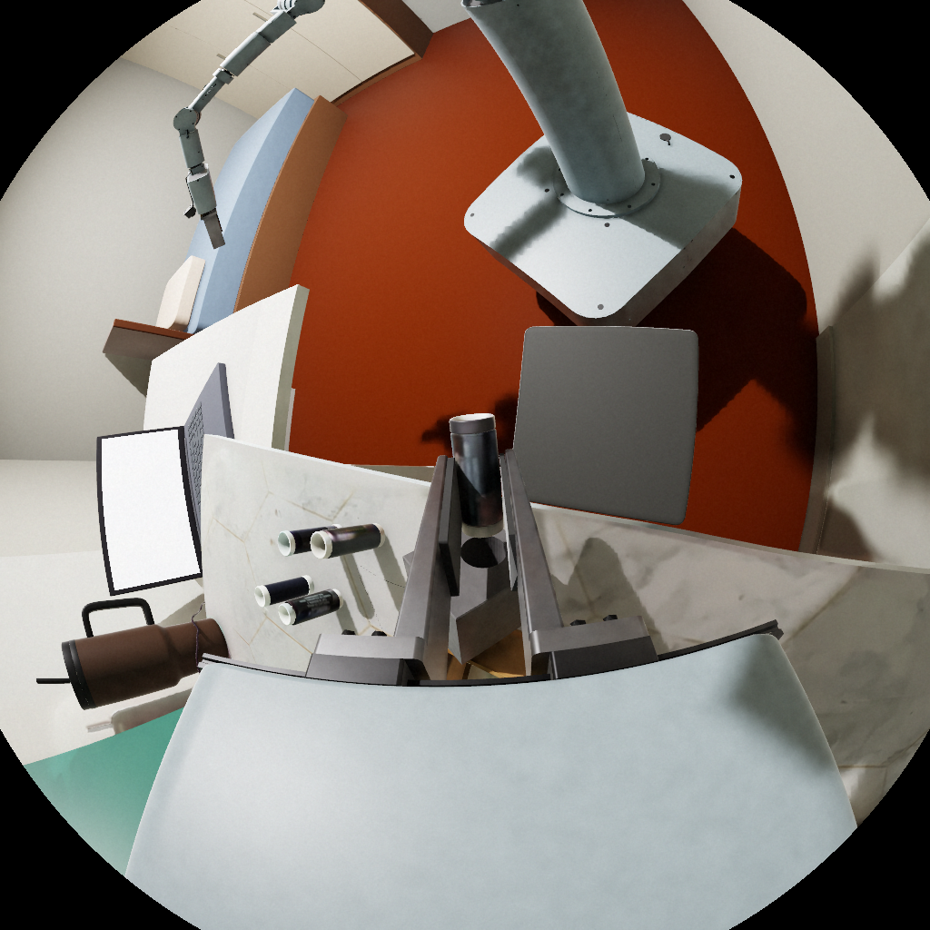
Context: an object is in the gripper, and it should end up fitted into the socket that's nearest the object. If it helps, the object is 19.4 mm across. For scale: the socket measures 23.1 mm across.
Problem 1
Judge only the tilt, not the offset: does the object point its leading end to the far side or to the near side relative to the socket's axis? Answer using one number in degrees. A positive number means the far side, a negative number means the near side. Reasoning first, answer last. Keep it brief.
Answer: If it were straight, the object would be seen about 48° from end-on
It's seen about 64° from end-on
Its back end leans 64 - 48 = 16° to the far side, so its leading end points to the near side
=> -16
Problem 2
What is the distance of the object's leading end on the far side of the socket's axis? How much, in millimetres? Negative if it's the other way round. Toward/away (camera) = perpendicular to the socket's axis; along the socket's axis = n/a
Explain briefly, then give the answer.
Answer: Leading end at [483, 528], socket at [483, 551]
Gap along the axis ≈ 17.3 mm
Pushed straight in, it lands at [483, 554]
Its miss has a component of 3.8 px to the near side
Scale that way ≈ 1.43 px/mm
Offset = 3.8 / 1.43 = 2.7 mm
=> -2.7
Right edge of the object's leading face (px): [503, 526]
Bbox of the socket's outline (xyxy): [460, 535, 506, 568]
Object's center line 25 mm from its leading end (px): [477, 477]
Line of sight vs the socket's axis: 45 degrees
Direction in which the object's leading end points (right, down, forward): [0.11, 0.96, 0.27]
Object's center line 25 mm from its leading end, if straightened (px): [481, 484]
